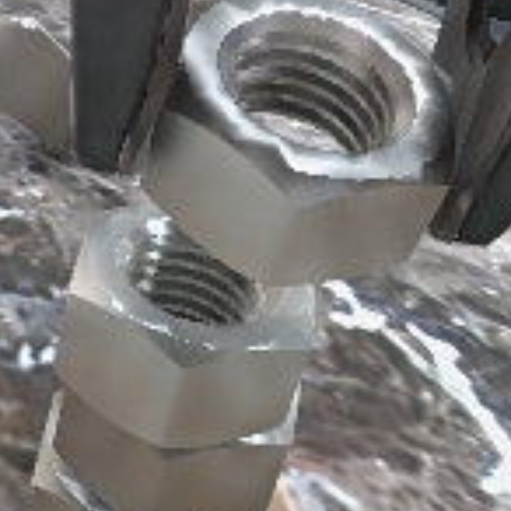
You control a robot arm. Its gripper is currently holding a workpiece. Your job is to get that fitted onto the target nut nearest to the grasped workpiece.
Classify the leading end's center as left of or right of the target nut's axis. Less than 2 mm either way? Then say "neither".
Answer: Right

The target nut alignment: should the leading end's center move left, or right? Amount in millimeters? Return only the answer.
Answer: Left, 4.7 mm

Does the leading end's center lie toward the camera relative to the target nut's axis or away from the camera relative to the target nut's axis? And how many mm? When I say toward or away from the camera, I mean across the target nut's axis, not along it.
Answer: Toward, 3.7 mm

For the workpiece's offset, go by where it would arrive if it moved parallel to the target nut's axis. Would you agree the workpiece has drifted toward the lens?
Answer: Yes

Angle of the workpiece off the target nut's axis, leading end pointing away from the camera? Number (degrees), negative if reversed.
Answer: 14.7
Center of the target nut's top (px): (200,268)
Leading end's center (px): (278,178)
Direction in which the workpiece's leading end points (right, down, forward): [-0.21, 0.71, 0.68]
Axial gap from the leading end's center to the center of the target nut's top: 14.5 mm
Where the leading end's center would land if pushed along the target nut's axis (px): (239,303)
